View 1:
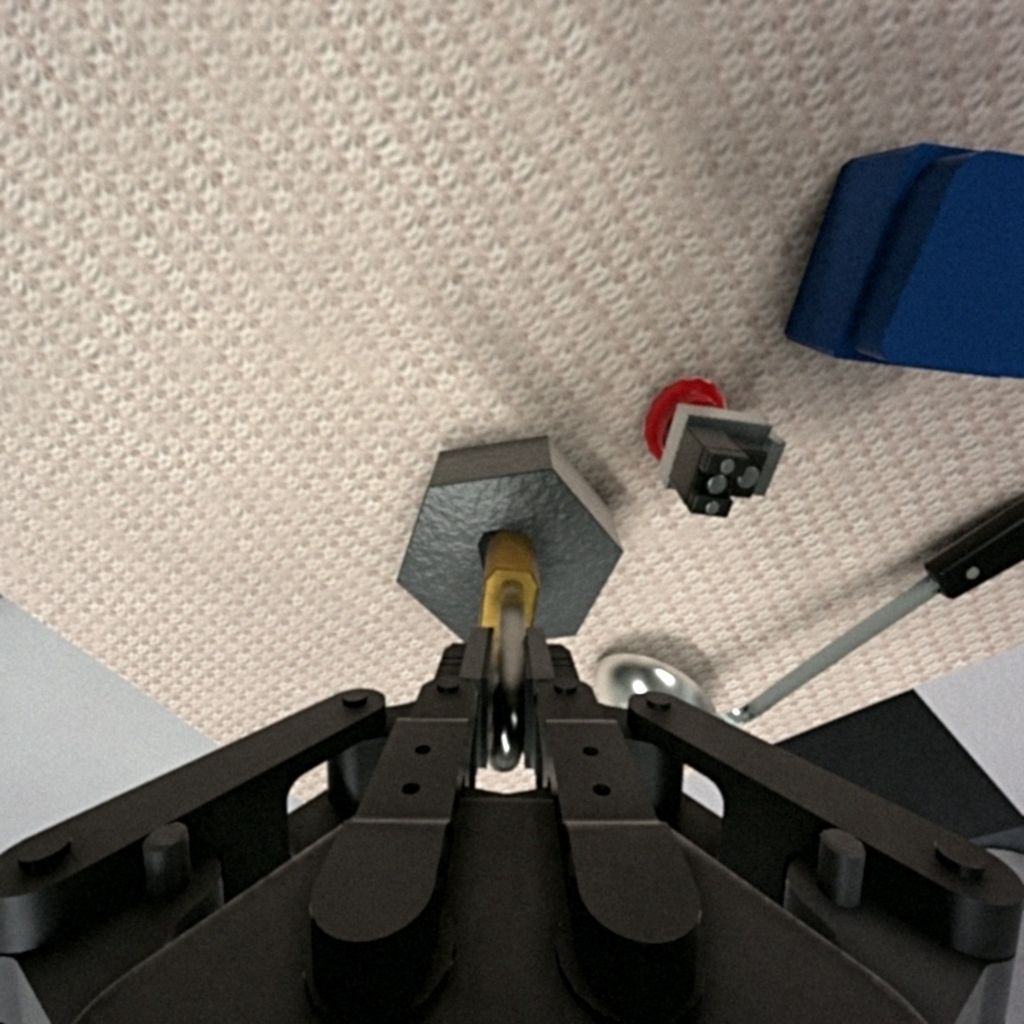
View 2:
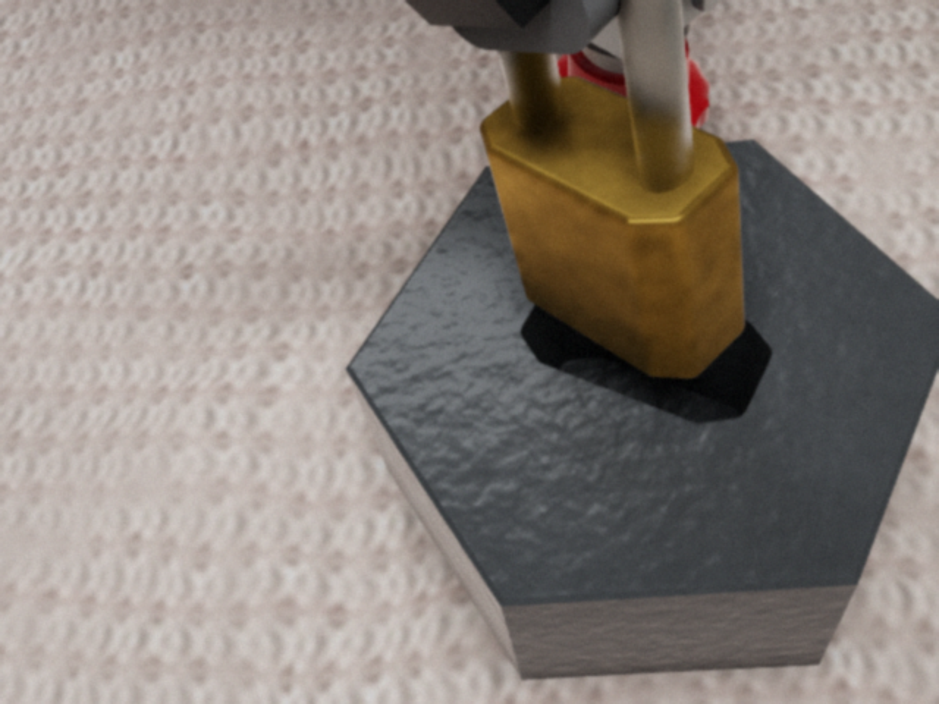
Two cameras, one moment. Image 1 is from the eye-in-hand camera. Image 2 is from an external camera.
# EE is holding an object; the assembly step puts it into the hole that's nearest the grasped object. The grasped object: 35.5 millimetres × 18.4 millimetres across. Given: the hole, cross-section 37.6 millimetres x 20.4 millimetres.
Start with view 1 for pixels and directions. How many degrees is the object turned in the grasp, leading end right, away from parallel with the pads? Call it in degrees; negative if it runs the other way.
0
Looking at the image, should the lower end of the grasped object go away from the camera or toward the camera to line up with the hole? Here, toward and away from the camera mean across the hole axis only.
Away
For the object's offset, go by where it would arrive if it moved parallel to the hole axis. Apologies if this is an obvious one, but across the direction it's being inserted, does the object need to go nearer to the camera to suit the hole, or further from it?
further
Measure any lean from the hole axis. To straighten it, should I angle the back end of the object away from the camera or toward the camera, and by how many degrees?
Away from the camera, 8 degrees
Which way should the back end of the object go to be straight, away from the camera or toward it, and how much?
Away from the camera, 8 degrees.
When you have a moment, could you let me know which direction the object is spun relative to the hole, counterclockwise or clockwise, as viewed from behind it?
Clockwise
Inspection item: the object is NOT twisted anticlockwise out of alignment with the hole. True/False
True
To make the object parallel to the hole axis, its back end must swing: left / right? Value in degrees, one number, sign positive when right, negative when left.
-1
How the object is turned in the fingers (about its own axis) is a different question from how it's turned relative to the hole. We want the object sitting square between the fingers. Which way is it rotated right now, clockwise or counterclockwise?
Right now it's rotated clockwise, by 7°.
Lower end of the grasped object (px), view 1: (507, 573)
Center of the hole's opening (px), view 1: (507, 567)
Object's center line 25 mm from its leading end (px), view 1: (507, 606)
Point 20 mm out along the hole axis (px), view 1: (506, 598)
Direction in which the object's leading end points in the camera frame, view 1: [-0.01, -0.35, 0.94]
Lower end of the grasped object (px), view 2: (627, 301)
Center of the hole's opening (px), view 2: (643, 341)
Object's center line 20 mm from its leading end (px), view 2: (611, 206)
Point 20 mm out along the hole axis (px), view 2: (644, 262)
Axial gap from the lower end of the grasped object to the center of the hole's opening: 8 mm
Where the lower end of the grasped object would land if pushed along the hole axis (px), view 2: (627, 331)
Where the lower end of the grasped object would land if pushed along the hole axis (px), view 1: (508, 561)
